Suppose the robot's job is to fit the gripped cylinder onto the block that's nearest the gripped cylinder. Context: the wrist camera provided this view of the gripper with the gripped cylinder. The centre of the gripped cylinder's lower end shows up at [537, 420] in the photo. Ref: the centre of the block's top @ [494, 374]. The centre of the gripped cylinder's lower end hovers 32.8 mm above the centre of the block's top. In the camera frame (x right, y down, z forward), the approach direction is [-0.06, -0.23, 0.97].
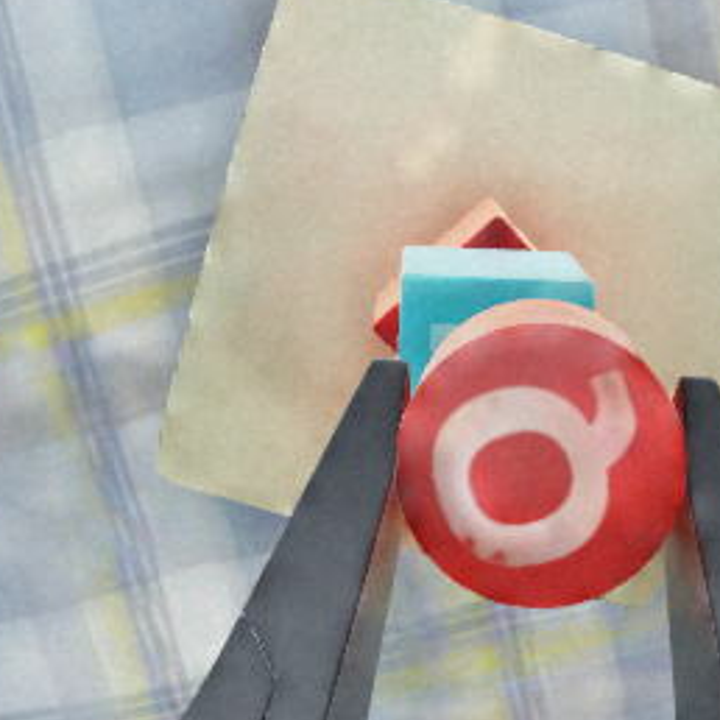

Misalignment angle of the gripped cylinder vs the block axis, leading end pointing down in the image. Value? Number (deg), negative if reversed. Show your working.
Leading end at [537, 420]
20 mm back along its center line: [539, 454]
If it were straight, that would be at [554, 470]
The difference has a component of 16.4 px up in the image
At about 8.71 px/mm, that's 16.4 / 8.71 = 1.9 mm
Its tail end leans asin(1.9 / 20) = 5° that way, so its leading end points down in the image
Final answer: 5

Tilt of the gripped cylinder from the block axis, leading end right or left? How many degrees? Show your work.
Leading end at [537, 420]
20 mm back along its center line: [539, 454]
If it were straight, that would be at [554, 470]
The difference has a component of 14.3 px left
At about 9.1 px/mm, that's 14.3 / 9.1 = 1.6 mm
Its tail end leans asin(1.6 / 20) = 5° that way, so its leading end points right
Final answer: Right, 5 deg

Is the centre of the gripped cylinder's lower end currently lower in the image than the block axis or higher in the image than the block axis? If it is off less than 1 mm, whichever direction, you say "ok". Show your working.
Leading end at [537, 420], block at [494, 374]
Gap along the axis ≈ 32.8 mm
Pushed straight on, it lands at [516, 360]
Its miss has a component of 14.3 px up in the image
Scale that way ≈ 6.53 px/mm
Offset = 14.3 / 6.53 = 2.2 mm
Final answer: Higher
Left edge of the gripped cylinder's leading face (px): [414, 420]
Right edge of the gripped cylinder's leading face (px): [659, 419]
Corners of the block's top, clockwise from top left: [399, 273], [598, 281], [584, 471], [393, 465]
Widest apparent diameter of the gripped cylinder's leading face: 245 px
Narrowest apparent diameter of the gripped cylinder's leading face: 239 px
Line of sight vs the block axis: 14 deg
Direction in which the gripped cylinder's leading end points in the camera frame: [0.02, -0.14, 0.99]
